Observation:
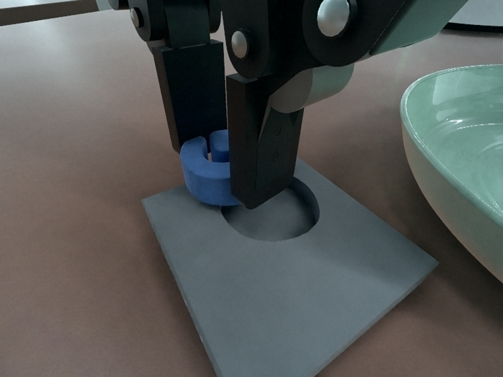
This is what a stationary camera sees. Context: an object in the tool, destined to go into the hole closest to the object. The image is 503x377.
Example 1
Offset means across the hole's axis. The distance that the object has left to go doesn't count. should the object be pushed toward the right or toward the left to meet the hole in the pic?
toward the right
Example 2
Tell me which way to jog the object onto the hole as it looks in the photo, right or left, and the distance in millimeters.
Right, 15 millimeters
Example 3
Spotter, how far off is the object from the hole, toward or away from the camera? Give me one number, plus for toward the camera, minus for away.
-11 mm
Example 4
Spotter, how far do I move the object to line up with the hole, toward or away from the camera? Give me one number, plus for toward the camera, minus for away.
+11 mm
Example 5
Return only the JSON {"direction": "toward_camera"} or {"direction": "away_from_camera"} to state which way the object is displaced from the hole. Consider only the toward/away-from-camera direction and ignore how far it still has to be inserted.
{"direction": "away_from_camera"}
